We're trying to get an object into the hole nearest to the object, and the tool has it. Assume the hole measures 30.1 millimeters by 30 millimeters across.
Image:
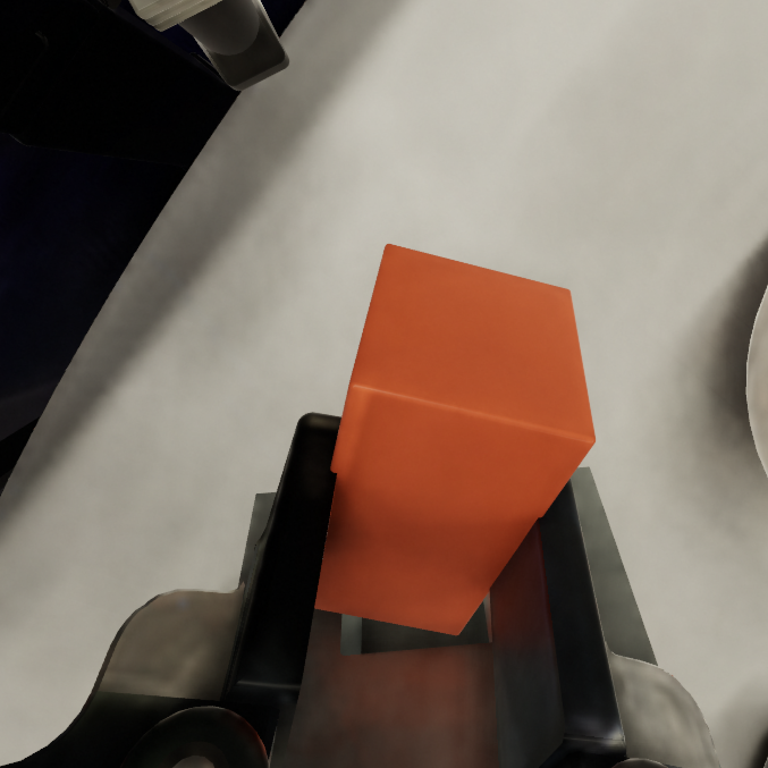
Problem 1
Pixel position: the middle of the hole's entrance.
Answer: [418, 569]
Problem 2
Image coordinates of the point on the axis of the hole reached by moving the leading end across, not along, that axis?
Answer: [416, 551]
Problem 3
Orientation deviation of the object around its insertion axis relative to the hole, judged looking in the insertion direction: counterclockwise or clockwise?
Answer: clockwise
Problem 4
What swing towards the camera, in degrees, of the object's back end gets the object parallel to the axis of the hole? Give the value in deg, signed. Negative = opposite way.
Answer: -5
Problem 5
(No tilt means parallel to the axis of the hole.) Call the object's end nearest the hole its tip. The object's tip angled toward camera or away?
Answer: away
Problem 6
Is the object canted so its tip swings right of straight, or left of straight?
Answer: Left
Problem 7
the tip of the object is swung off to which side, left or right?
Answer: left
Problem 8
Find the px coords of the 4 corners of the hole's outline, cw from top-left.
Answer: [347, 510], [481, 499], [504, 641], [340, 656]
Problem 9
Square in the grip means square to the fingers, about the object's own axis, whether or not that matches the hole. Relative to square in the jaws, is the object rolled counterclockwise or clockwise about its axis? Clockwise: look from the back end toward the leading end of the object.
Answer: Clockwise
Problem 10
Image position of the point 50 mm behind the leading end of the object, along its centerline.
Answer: [460, 376]
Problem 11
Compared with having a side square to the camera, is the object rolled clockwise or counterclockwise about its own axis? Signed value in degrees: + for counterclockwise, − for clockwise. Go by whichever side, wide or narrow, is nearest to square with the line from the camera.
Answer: 13
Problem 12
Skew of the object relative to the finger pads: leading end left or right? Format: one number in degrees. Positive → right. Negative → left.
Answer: -1
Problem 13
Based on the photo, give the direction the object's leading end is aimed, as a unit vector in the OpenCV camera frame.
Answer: [-0.24, 0.73, 0.64]
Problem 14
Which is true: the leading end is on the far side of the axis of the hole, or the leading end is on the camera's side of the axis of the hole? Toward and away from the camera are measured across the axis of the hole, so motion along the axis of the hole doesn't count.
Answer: Far side
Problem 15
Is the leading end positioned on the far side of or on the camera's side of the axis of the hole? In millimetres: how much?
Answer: Far side, 2 mm
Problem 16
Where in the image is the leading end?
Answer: [391, 545]
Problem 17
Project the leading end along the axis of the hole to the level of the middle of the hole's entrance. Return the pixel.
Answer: [394, 563]
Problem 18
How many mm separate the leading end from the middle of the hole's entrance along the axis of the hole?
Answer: 7 mm
